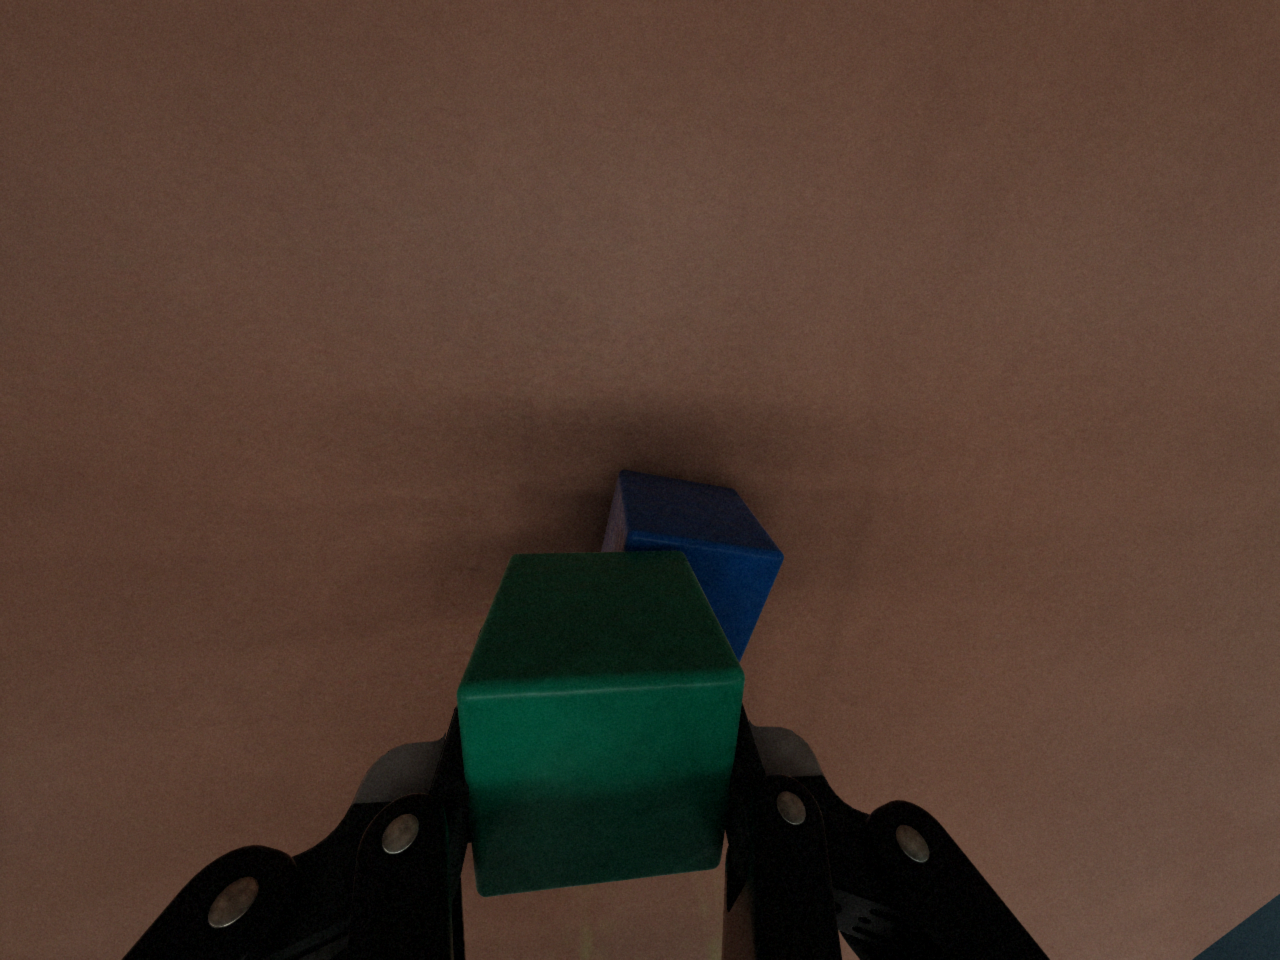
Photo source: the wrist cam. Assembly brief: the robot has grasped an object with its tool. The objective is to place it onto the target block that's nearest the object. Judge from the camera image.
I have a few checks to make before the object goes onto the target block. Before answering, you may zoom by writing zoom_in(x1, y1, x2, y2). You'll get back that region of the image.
zoom_in(240, 320, 880, 960)
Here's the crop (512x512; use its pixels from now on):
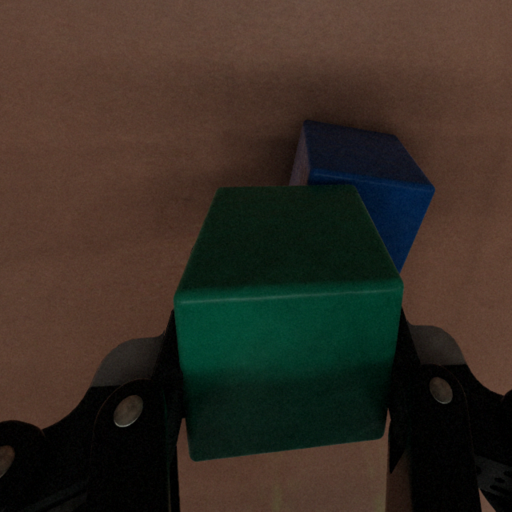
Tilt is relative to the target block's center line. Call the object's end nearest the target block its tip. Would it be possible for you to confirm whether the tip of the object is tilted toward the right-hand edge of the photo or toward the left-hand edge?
It is tilted toward the left-hand edge.
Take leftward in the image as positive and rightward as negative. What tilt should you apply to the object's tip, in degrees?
-2°
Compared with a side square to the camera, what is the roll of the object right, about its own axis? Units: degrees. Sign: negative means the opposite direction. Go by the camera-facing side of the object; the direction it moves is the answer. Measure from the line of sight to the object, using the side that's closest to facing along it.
+3
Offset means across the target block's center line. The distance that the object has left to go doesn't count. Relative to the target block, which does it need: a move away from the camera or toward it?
away
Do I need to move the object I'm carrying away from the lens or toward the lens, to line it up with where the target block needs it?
I need to move it away from the lens.
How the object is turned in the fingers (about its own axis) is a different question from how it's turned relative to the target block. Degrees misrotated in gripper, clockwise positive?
-3°
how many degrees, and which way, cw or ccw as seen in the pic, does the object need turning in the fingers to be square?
3° cw
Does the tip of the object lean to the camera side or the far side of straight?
It leans to the far side, by 7°.
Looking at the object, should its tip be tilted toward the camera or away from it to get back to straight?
toward
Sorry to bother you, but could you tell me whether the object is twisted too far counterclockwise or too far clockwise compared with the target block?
Counterclockwise
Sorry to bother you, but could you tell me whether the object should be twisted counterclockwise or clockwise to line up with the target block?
Clockwise
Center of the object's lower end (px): (286, 243)
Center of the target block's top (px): (359, 231)
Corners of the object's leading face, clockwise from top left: (216, 185), (355, 182), (346, 293), (222, 301)
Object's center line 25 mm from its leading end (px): (288, 294)
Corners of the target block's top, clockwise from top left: (311, 170), (438, 189), (398, 280), (286, 270)
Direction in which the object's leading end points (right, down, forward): [-0.12, -0.28, 0.95]
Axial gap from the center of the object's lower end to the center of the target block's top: 4.2 mm
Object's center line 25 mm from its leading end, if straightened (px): (287, 302)
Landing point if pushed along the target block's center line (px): (286, 235)
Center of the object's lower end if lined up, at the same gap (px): (362, 239)
